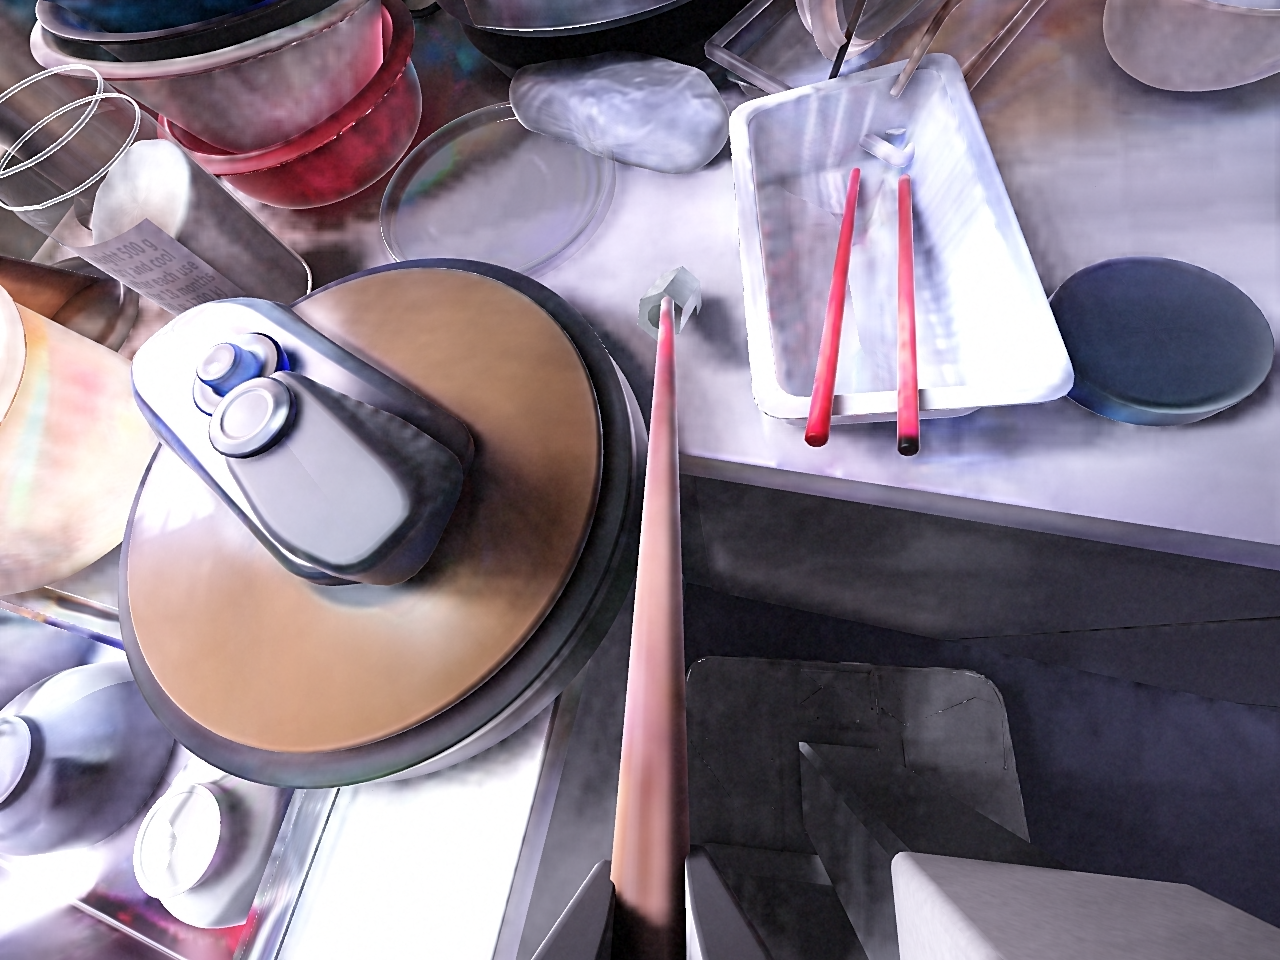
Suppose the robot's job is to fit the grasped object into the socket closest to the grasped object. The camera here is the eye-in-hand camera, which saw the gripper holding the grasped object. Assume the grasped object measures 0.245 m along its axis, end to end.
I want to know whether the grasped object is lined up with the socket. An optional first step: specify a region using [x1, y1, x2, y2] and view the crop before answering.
[620, 240, 720, 340]
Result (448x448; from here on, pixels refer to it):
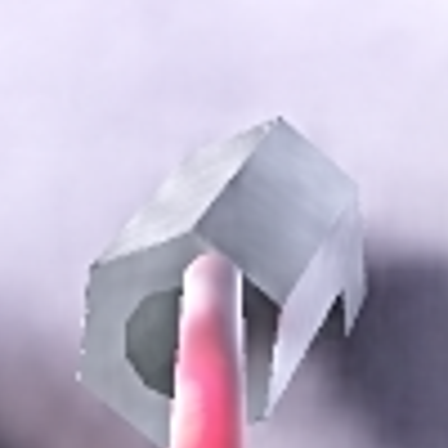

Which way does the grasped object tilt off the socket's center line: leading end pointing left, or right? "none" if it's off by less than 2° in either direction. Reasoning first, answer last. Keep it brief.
Leading end at [213, 279]
30 mm back along its center line: [210, 379]
If it were straight, that would be at [145, 372]
The difference has a component of 63.4 px right
At about 9.78 px/mm, that's 63.4 / 9.78 = 6.5 mm
Its back end leans asin(6.5 / 30) = 13° that way, so its leading end points left
Answer: left

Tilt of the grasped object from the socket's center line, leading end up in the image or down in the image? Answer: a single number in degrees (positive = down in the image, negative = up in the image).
-1

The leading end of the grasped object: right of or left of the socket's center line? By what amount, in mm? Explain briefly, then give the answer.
Leading end at [213, 279], socket at [178, 345]
Gap along the axis ≈ 2.2 mm
Pushed straight in, it lands at [217, 272]
Its miss has a component of 37.3 px right
Scale that way ≈ 8.66 px/mm
Offset = 37.3 / 8.66 = 4.3 mm
Answer: right, 4.3 mm

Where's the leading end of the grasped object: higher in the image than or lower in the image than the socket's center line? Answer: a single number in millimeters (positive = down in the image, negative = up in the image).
-8.5

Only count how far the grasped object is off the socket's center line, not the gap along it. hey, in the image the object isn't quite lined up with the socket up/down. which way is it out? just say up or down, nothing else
up

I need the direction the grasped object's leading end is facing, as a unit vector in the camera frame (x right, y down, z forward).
[0.05, -0.62, 0.78]
